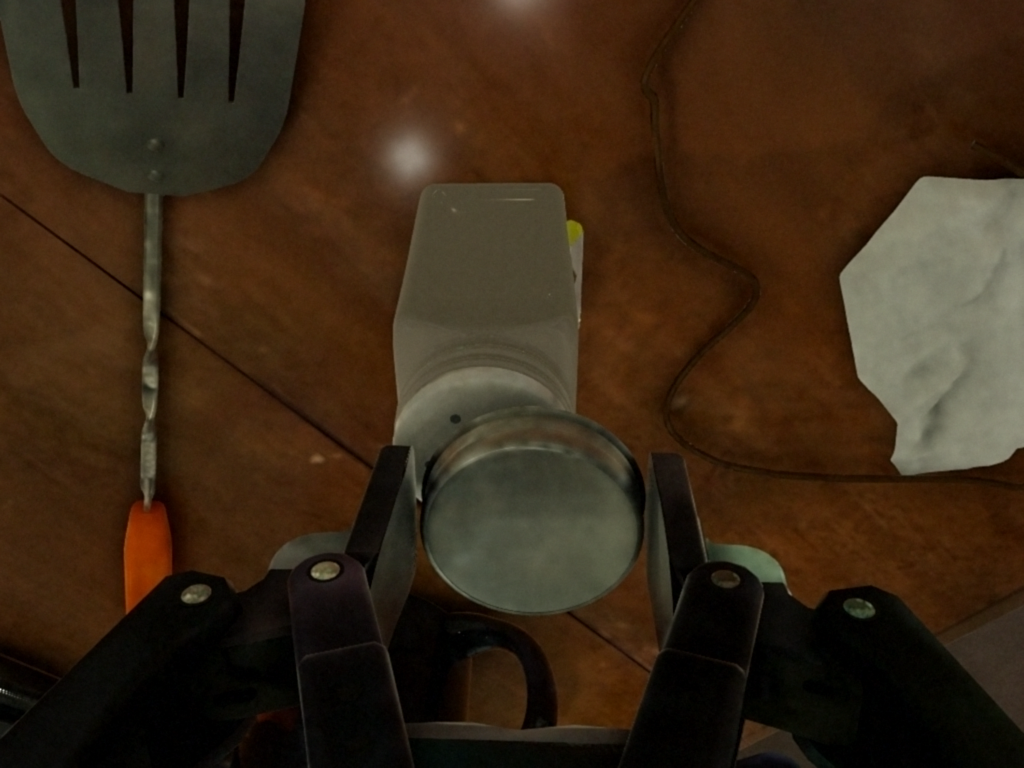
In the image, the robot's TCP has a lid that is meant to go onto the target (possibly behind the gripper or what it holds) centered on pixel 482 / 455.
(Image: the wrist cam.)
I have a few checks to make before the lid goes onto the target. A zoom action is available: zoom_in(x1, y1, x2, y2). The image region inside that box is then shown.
zoom_in(290, 170, 860, 740)
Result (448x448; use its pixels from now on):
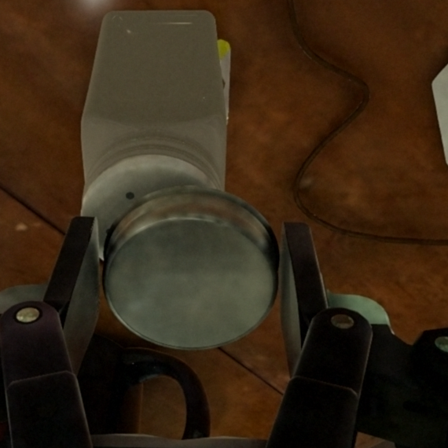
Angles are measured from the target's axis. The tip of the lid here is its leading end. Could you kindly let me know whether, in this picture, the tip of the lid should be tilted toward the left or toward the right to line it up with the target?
The tip should be tilted toward the left.
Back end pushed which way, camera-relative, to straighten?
Away from the camera.
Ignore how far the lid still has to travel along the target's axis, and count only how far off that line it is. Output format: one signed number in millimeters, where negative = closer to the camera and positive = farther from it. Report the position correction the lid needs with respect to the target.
1
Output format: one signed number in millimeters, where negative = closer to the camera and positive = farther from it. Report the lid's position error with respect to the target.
-1
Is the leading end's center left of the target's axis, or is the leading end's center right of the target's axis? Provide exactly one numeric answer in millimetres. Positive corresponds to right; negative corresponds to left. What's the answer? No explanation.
+11
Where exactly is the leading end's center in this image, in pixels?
(190,258)
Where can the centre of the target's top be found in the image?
(151,224)
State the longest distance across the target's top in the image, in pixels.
144 px
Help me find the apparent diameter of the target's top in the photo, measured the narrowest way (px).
113 px
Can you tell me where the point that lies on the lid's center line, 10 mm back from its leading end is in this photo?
(189,284)
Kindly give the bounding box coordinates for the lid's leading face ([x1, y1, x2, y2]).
[104, 184, 279, 323]
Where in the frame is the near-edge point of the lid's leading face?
(194,184)
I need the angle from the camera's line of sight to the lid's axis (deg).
38°
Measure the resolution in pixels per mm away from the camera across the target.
2.9
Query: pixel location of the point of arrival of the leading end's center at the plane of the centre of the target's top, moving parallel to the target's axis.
(190,221)
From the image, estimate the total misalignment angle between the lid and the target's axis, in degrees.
3°
